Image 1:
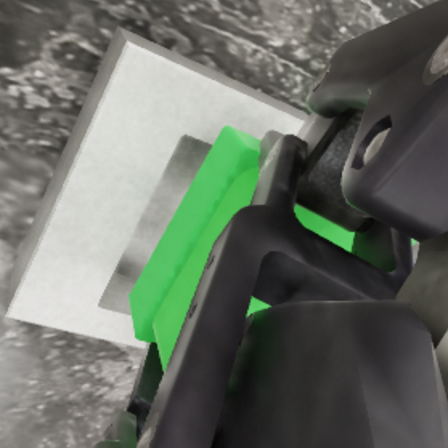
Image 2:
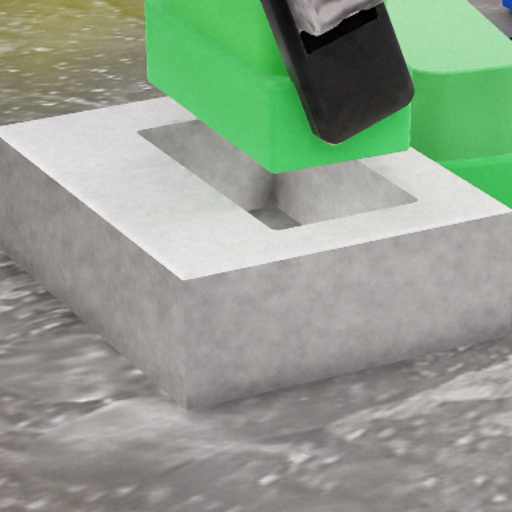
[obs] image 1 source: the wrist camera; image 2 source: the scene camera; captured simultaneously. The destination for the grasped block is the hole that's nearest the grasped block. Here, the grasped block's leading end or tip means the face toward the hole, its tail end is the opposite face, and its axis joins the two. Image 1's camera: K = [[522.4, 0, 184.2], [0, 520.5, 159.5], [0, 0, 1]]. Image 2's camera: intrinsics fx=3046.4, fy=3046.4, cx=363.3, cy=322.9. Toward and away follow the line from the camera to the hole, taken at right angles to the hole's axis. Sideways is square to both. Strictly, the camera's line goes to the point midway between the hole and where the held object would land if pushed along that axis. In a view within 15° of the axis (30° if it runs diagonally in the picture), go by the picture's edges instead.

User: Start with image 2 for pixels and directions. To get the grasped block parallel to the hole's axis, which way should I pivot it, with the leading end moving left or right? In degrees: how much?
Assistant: 1° right

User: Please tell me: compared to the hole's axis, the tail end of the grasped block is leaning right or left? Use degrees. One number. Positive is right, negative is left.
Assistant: 1

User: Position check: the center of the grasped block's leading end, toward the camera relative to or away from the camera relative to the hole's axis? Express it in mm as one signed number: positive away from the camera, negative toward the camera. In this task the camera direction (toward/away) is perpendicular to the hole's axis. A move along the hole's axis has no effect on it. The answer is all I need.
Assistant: 11

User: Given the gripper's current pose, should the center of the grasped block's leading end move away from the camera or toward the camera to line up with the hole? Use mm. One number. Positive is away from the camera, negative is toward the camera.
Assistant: -11

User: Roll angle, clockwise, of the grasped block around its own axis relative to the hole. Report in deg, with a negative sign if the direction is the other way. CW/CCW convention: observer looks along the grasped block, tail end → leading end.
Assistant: 2

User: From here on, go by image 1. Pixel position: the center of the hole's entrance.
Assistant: (184, 239)

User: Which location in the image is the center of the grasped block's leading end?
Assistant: (217, 232)

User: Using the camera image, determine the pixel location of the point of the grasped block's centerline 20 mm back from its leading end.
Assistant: (237, 269)

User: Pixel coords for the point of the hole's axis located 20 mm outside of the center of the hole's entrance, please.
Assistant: (198, 276)

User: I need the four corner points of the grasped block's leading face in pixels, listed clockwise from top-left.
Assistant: (224, 123), (311, 162), (211, 323), (126, 298)

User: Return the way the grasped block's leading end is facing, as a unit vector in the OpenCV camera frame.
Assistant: [-0.21, -0.39, 0.90]

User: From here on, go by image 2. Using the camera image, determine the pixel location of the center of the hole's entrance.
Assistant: (273, 165)

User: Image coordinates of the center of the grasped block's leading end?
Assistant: (274, 113)

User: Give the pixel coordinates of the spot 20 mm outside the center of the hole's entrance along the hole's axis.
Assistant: (272, 72)

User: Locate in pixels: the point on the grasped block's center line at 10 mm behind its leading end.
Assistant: (274, 68)

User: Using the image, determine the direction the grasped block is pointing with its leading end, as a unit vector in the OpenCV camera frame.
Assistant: [-0.01, 0.91, 0.40]

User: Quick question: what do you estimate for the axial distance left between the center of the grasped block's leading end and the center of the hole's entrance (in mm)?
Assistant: 7

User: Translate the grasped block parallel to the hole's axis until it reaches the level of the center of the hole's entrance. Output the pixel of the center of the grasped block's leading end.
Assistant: (275, 146)

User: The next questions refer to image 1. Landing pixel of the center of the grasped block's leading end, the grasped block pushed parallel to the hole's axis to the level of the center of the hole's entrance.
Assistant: (211, 220)
